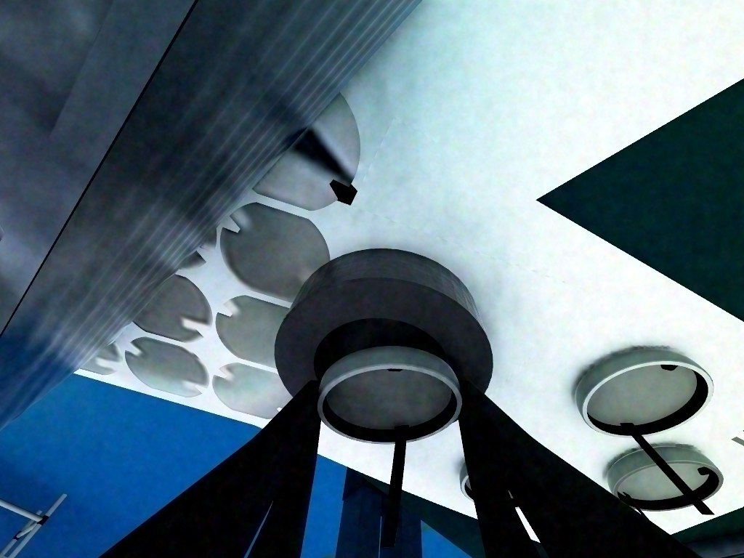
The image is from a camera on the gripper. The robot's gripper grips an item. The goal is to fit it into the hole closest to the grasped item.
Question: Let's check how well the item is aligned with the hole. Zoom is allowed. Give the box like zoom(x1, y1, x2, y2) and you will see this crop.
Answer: zoom(260, 248, 570, 558)
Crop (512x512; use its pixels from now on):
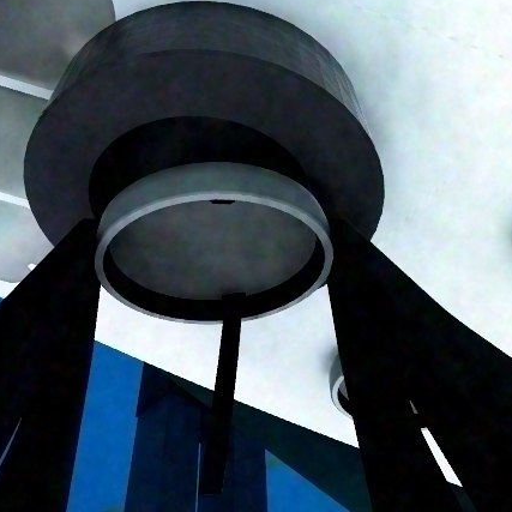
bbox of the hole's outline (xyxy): [88, 116, 312, 278]
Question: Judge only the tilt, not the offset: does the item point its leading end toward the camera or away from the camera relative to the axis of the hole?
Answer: toward
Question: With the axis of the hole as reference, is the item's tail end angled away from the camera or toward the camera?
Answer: away
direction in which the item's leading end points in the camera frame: [-0.01, -0.60, 0.80]
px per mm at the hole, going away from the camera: 3.2
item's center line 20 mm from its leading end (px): (216, 325)
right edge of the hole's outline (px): (311, 215)
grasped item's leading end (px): (211, 228)
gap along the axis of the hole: 6.1 mm
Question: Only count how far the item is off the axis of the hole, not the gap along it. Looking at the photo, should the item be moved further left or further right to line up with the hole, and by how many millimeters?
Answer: Further left, 3.1 mm
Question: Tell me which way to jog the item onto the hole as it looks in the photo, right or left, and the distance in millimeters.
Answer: Left, 3.1 millimeters
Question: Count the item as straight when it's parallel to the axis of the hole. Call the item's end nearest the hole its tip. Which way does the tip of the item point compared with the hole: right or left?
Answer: Left
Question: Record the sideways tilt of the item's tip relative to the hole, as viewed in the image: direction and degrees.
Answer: Left, 6°
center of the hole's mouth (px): (198, 205)
